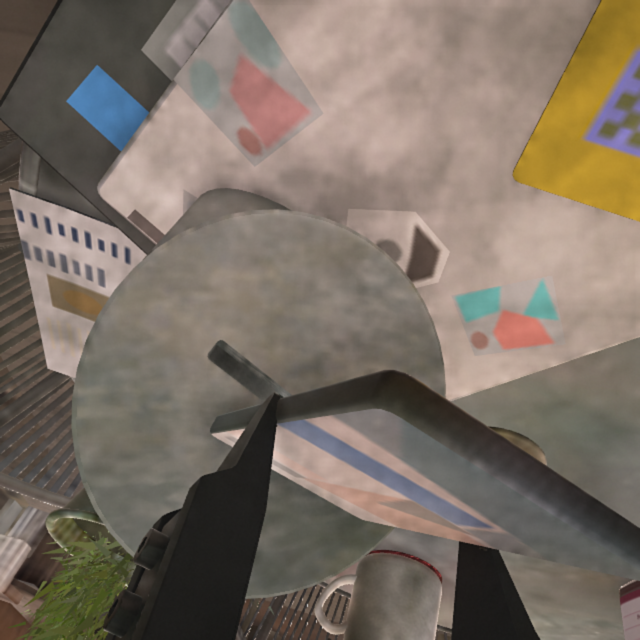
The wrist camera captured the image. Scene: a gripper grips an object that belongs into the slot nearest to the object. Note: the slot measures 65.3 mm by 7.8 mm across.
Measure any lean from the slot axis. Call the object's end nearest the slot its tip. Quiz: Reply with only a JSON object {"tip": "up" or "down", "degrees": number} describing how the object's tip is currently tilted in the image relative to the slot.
{"tip": "down", "degrees": 14}

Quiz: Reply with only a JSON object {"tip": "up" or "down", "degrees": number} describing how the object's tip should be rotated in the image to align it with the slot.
{"tip": "up", "degrees": 14}

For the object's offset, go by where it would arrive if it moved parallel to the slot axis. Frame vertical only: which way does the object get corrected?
Toward the top

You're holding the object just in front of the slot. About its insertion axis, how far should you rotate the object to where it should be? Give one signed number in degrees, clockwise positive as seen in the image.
+6°

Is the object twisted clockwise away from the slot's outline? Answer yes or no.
No

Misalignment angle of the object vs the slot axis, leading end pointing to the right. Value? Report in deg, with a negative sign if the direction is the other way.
-3

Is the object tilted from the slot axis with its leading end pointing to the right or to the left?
left
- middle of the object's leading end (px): [291, 469]
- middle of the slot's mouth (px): [285, 404]
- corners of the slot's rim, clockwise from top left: [220, 338], [356, 446], [344, 463], [205, 356]
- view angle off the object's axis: 22°
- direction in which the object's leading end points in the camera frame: [-0.42, 0.23, 0.88]
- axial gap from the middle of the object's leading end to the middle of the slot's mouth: 7 mm
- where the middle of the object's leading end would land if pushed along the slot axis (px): [284, 463]
